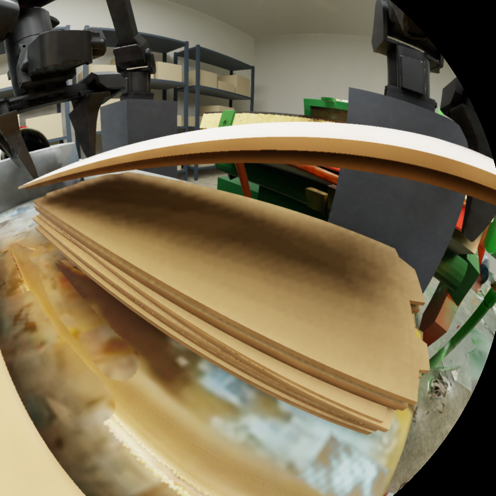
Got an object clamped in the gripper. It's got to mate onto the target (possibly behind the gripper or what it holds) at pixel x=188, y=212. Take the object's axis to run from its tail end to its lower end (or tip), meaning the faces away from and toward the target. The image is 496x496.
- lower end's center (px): (189, 143)
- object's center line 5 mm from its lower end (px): (187, 134)
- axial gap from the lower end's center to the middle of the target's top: 4.47 cm
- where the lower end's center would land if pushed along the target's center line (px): (187, 218)
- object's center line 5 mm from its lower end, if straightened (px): (189, 134)
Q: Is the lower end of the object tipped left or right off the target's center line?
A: right
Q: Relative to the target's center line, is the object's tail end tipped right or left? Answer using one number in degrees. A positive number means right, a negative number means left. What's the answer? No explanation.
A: -12
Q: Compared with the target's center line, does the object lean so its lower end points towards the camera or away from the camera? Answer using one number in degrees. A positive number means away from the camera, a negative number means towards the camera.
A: -1
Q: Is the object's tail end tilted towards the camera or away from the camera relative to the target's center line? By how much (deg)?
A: away, 1°
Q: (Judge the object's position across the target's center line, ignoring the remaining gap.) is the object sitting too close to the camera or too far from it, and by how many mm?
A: too close to the camera, 8.6 mm
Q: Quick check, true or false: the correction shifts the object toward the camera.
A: False
